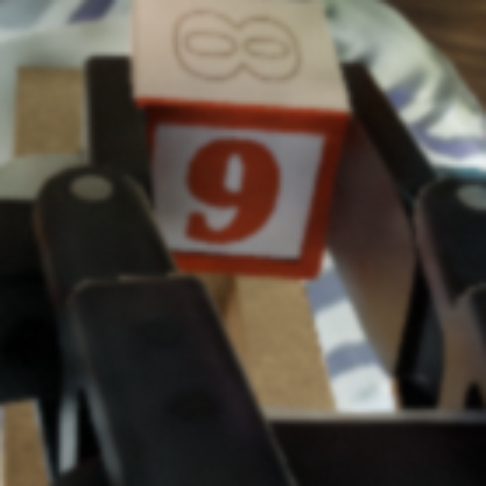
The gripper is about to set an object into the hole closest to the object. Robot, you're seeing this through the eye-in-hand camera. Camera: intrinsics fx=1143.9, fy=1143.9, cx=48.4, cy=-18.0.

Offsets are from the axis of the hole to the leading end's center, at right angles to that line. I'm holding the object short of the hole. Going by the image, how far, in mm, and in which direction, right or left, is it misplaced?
5.0 mm, right
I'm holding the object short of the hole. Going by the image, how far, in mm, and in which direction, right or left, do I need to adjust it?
5.0 mm, left
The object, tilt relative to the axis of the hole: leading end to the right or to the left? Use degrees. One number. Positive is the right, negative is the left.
1
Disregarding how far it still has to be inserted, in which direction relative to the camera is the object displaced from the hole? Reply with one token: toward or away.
away
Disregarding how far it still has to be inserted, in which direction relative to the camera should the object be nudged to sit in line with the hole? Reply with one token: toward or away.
toward
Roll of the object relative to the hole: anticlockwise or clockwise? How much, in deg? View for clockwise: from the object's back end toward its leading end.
Clockwise, 3°
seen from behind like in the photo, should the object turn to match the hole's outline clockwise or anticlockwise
anticlockwise
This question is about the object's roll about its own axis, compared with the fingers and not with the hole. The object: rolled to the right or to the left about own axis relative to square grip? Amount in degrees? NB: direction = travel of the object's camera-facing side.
Left, 3°
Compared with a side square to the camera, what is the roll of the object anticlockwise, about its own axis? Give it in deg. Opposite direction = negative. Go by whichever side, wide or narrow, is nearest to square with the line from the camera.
10
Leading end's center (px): (211, 204)
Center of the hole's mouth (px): (157, 336)
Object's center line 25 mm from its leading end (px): (232, 69)
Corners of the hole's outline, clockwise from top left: (64, 265), (234, 272), (263, 419), (67, 411)
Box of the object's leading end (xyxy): [116, 137, 320, 282]
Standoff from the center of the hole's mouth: 27.9 mm
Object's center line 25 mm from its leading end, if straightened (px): (234, 70)
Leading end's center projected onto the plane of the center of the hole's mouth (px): (189, 332)
